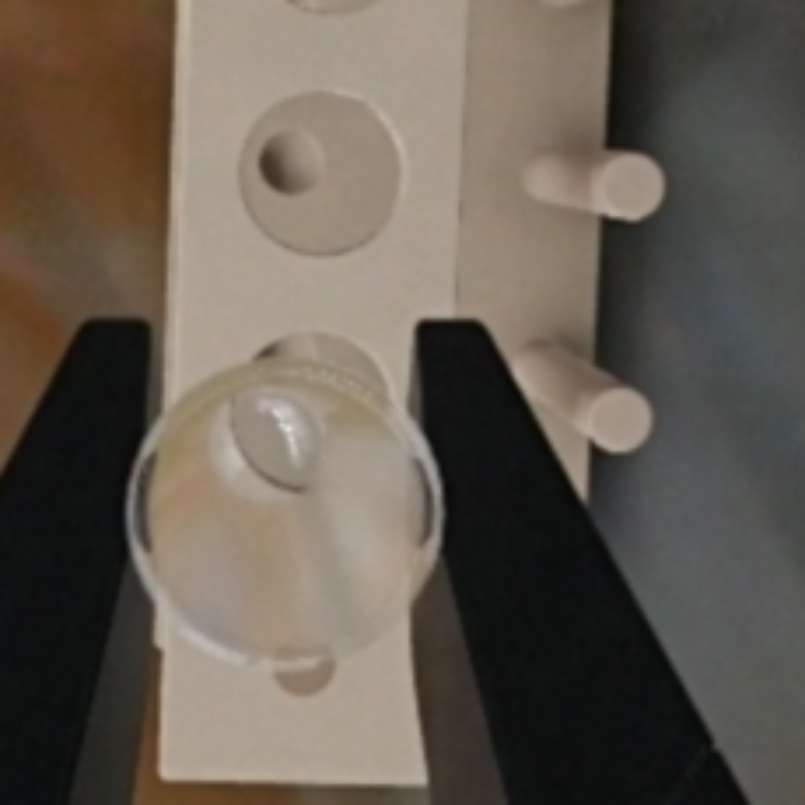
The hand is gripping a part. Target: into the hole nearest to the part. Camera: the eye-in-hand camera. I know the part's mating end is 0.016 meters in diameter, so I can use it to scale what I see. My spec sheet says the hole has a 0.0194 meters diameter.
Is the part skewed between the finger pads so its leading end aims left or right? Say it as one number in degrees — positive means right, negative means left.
0
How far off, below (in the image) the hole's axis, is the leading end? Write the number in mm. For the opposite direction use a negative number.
3.3
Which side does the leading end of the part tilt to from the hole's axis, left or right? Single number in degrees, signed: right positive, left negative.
2
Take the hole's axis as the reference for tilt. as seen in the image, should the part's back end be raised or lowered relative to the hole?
it should be lowered.
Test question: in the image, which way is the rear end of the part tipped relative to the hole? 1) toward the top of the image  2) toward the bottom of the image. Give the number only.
1
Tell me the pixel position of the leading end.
[267, 443]
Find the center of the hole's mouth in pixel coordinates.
[313, 412]
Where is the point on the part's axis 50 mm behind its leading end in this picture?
[270, 453]
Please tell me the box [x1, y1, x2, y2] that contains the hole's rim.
[231, 331, 395, 493]
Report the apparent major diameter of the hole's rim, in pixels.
163 px
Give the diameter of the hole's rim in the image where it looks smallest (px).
160 px
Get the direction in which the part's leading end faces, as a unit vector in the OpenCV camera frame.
[-0.04, 0.01, 1.00]
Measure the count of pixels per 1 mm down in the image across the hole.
8.3
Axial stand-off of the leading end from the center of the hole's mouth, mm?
Unclear from nearly end-on: probably 0 to 14 mm. A look from the side would settle it.
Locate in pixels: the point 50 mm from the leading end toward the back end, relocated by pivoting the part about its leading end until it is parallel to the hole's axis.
[287, 505]
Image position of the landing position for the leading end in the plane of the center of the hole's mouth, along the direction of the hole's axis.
[266, 440]
